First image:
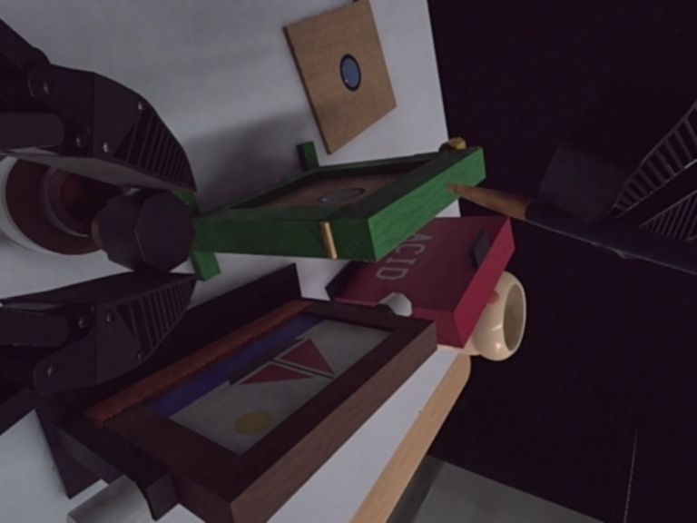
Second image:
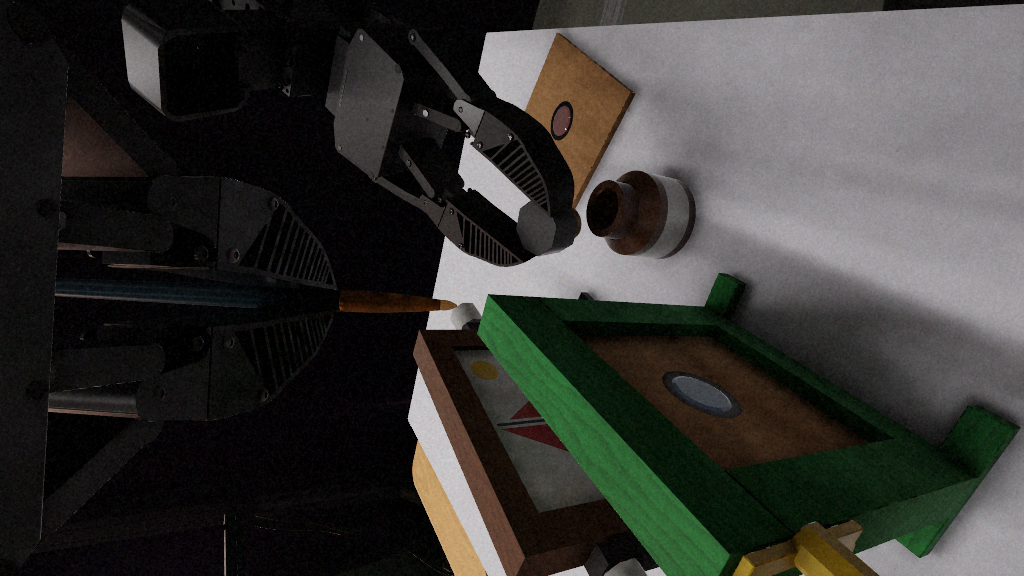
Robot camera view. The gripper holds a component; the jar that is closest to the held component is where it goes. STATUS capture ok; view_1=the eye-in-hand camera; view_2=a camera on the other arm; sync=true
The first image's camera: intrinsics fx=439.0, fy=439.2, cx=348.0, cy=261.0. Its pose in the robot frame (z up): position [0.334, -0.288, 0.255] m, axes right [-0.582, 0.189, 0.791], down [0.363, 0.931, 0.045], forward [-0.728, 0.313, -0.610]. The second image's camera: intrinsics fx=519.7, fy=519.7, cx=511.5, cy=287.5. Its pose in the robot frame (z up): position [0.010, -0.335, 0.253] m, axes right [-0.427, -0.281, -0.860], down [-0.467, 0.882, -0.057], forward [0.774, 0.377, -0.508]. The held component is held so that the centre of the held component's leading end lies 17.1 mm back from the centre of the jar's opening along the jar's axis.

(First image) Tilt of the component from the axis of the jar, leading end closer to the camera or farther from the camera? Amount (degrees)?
17.1° closer

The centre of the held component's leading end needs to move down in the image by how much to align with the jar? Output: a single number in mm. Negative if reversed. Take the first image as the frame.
-14

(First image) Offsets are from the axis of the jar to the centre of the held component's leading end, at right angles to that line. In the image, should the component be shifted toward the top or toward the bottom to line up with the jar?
Toward the top

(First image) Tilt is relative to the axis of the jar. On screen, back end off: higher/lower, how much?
Lower, 2.6°

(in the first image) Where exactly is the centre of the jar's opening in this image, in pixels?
(93, 196)

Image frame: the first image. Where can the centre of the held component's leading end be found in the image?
(112, 230)

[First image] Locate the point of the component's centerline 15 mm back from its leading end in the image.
(140, 230)

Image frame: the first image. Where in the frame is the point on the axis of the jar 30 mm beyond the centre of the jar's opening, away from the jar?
(127, 193)

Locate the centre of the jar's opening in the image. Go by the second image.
(603, 208)

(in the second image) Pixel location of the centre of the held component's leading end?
(569, 223)

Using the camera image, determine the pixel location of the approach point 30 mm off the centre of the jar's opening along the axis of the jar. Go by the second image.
(563, 201)

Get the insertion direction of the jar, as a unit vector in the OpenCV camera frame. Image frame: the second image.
[0.86, 0.06, 0.51]

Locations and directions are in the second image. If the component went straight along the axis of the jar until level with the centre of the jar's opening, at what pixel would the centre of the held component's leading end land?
(591, 226)

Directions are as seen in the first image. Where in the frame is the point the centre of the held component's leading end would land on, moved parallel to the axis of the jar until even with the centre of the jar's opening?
(93, 230)

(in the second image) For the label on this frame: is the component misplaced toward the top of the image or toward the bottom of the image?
Bottom

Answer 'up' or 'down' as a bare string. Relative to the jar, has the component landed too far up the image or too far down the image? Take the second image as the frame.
down

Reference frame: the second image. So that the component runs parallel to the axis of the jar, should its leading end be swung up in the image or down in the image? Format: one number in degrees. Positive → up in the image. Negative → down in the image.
-10.4

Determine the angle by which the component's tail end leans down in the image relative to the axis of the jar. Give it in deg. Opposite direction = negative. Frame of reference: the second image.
10.4

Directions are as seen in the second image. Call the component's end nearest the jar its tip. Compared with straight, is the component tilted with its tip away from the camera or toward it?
It's tilted with its tip away from the camera.

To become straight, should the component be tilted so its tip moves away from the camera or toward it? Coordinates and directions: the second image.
It should be tilted so its tip moves toward the camera.
